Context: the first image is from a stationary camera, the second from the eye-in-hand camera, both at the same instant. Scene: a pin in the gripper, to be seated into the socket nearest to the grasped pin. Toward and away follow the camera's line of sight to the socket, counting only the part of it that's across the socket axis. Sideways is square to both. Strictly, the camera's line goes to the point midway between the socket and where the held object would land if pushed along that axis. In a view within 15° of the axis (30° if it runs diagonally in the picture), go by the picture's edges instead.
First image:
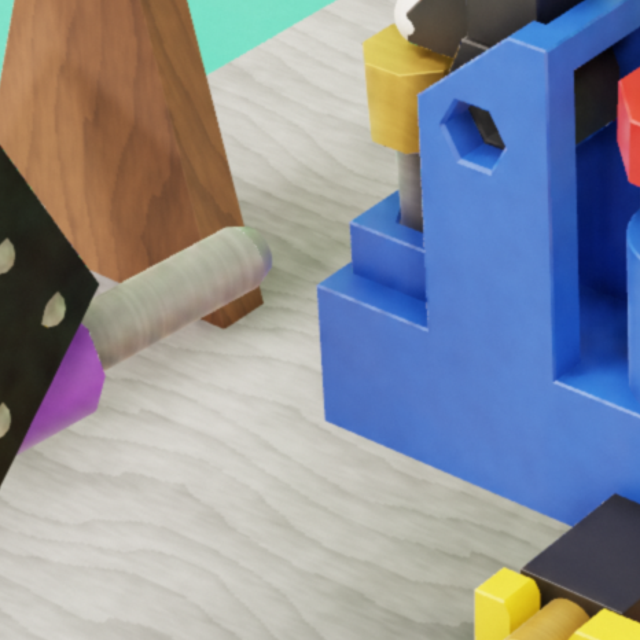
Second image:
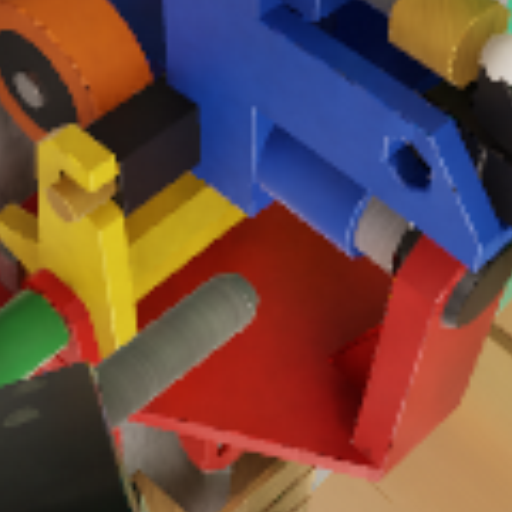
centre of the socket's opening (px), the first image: (473, 136)
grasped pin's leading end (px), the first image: (254, 250)
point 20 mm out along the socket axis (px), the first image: (370, 205)
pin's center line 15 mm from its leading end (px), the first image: (161, 300)
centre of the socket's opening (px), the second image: (407, 165)
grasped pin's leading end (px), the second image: (242, 291)
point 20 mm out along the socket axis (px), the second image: (318, 233)
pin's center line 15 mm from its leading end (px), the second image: (164, 351)
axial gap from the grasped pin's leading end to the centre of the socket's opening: 37 mm
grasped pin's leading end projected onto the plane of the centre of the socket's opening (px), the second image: (416, 155)
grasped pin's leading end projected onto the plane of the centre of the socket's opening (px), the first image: (452, 119)
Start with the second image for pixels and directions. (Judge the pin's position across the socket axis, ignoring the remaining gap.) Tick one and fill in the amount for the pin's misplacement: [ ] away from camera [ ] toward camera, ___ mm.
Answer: Toward camera, 4 mm
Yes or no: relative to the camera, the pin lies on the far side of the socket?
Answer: No
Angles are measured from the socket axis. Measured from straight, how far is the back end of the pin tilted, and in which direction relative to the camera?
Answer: 5°, toward the camera
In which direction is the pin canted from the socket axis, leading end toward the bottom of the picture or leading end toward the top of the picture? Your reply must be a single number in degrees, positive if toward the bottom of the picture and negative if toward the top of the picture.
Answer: 0
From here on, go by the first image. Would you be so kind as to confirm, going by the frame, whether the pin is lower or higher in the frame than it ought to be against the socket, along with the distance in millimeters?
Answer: Higher, 3 mm
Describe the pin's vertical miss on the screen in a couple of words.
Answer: Too far up
